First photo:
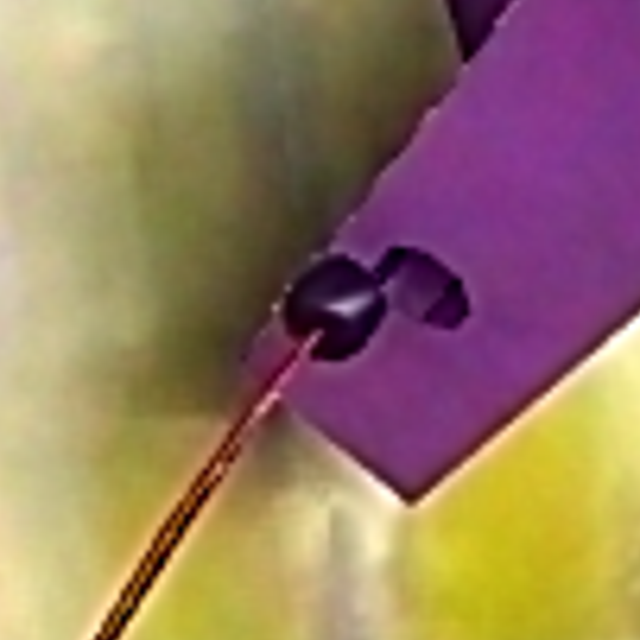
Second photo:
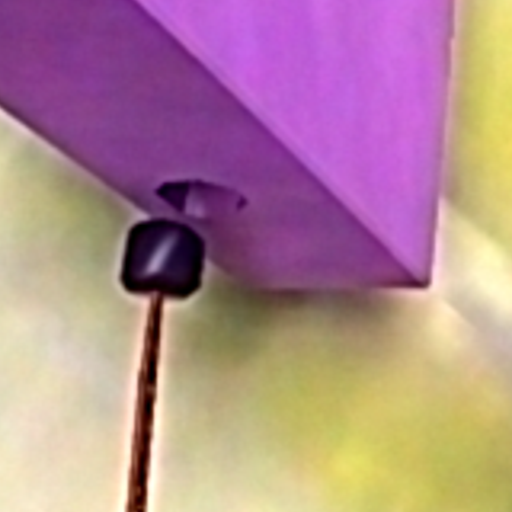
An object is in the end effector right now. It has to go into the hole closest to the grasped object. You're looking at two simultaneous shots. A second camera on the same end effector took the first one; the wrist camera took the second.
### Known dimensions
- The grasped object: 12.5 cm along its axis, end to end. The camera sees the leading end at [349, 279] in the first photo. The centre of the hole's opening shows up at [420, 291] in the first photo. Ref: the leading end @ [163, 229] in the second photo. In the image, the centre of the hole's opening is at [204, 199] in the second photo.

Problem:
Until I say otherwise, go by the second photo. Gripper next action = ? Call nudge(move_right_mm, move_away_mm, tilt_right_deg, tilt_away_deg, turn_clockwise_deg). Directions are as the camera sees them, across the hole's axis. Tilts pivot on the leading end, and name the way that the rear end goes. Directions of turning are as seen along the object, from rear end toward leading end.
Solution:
nudge(2.7, -3.4, -3, 0, 0)
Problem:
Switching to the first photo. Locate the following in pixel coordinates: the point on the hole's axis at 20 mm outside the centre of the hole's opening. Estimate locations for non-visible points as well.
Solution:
[252, 508]
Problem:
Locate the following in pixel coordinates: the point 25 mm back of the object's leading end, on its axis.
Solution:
[143, 571]
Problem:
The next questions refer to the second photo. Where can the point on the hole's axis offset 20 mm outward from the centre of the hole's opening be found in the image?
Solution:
[168, 462]
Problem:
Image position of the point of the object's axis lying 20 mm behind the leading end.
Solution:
[142, 488]
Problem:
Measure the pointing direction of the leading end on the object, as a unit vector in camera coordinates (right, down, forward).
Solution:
[0.08, -0.99, 0.13]
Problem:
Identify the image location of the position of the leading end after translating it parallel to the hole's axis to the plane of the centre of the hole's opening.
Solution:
[166, 208]
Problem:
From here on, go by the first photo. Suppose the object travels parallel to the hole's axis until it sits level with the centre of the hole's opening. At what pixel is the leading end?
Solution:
[362, 263]
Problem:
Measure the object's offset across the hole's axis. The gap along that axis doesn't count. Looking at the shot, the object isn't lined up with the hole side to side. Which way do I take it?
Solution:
Right
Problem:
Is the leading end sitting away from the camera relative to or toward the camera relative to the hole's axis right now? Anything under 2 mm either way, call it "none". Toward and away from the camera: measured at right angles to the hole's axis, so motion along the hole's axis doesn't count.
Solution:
none
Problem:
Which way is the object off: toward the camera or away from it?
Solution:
Away from the camera, 2 mm.
